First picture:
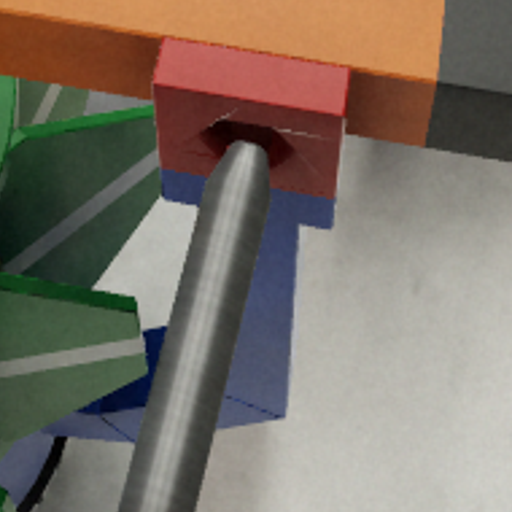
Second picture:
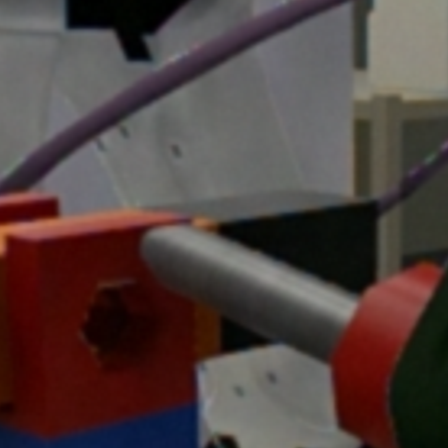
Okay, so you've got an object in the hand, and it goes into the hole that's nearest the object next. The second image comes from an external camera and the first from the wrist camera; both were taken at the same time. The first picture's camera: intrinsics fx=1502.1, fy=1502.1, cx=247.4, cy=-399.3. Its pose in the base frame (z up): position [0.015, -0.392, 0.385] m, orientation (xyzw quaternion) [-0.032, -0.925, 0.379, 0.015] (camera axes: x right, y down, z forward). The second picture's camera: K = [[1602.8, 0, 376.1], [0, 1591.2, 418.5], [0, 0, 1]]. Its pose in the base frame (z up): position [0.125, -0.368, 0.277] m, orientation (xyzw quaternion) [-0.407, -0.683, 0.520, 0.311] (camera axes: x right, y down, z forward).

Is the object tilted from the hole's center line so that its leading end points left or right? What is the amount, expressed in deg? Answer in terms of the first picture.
4 degrees right
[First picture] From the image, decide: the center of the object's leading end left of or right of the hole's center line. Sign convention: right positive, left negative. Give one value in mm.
0.4
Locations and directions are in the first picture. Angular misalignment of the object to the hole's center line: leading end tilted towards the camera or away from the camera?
towards
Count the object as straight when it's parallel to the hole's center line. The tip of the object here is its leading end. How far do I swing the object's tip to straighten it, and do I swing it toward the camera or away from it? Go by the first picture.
9°, away from the camera
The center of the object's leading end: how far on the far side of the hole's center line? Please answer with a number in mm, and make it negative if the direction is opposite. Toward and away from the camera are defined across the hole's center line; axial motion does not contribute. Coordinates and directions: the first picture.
-7.8
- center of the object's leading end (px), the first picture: (249, 146)
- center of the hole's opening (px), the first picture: (246, 143)
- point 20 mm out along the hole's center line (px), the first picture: (204, 363)
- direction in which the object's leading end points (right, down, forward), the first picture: [0.25, -0.78, 0.56]
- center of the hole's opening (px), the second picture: (122, 325)
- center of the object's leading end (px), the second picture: (154, 244)
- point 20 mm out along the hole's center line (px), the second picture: (275, 360)
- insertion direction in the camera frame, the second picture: [-0.74, -0.19, 0.65]
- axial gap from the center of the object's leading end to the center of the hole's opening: 3.7 mm
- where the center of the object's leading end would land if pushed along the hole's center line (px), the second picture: (128, 240)
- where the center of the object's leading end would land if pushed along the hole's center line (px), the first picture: (257, 108)
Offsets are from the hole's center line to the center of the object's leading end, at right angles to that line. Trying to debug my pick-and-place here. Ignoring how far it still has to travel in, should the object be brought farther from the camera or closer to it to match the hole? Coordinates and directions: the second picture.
Farther
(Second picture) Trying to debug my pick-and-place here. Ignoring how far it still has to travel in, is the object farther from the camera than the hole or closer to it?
Closer
